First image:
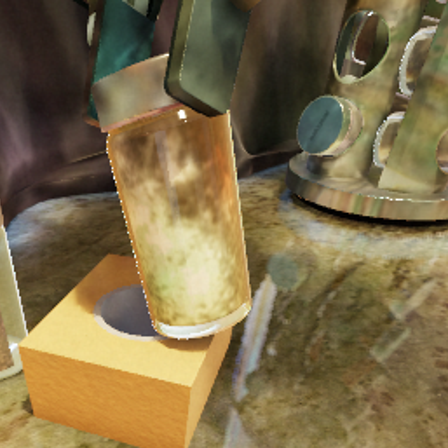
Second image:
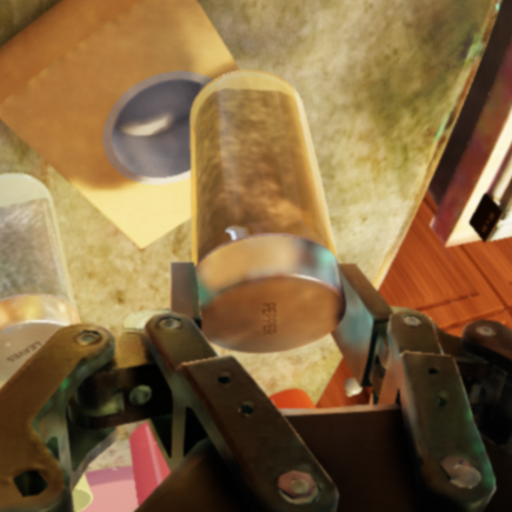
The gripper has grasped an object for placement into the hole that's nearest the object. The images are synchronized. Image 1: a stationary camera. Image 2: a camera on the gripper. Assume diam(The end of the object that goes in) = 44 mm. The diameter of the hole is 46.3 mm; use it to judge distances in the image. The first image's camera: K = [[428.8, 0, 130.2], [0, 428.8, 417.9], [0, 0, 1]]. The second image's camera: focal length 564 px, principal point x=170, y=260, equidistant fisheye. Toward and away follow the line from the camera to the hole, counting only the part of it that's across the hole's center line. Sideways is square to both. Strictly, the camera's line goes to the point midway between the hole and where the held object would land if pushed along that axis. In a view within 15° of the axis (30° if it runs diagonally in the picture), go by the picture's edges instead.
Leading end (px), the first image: x=201, y=317
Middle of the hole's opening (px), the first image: x=147, y=309
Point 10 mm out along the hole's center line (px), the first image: x=147, y=290
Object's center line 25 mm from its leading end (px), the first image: x=191, y=262
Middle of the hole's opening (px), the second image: x=170, y=131
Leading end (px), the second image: x=246, y=113
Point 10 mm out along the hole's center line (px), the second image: x=177, y=145
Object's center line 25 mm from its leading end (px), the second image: x=252, y=156
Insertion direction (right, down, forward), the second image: [-0.28, -0.71, 0.64]
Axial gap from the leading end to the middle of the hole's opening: 6.4 mm
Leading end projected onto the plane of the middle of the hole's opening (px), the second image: x=240, y=104
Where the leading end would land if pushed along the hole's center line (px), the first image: x=200, y=330

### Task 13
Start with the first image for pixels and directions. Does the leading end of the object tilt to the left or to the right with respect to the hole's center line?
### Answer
Right

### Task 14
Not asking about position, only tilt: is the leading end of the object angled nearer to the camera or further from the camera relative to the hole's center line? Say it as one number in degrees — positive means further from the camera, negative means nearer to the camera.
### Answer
-9

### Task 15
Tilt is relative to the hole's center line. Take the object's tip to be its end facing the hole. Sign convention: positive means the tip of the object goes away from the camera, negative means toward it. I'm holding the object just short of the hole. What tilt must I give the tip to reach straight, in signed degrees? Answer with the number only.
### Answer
9

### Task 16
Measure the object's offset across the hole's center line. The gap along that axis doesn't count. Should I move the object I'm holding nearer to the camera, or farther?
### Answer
I should move it farther.

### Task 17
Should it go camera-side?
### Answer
No.

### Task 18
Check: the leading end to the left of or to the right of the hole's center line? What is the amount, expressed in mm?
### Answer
Right, 25.6 mm

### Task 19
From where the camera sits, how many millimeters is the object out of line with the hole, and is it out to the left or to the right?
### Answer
25.6 mm, to the right
